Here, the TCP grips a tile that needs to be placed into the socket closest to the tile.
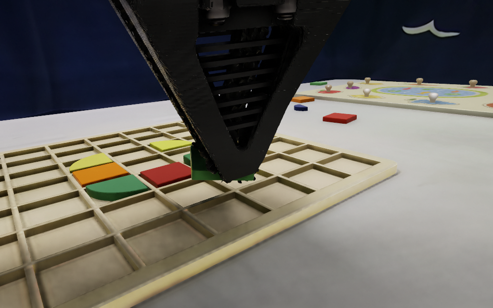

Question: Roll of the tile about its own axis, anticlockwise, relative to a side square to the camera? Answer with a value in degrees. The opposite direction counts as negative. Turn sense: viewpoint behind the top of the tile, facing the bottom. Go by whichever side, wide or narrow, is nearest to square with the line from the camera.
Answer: 8
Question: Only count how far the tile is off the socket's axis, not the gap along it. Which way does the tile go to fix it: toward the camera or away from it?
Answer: Toward the camera, 6.8 mm.
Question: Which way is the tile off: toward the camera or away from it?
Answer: Away from the camera, 6.8 mm.
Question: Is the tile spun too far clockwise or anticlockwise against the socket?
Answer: clockwise
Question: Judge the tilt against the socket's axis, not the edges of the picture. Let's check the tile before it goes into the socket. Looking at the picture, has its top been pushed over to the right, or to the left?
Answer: Right
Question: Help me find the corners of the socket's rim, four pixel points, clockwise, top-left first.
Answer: [185, 209], [234, 191], [272, 210], [219, 234]
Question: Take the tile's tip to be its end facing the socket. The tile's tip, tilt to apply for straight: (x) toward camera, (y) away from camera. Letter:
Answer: x
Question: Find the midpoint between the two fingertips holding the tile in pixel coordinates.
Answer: [228, 164]
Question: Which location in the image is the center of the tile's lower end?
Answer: [219, 166]
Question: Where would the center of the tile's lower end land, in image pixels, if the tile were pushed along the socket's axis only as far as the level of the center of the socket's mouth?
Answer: [222, 203]
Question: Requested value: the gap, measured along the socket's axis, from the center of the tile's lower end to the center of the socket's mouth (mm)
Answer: 18.3
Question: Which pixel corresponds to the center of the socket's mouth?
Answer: [228, 210]
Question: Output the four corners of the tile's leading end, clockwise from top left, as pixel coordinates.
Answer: [190, 154], [243, 155], [253, 181], [191, 180]
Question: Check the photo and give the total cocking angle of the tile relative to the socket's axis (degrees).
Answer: 10
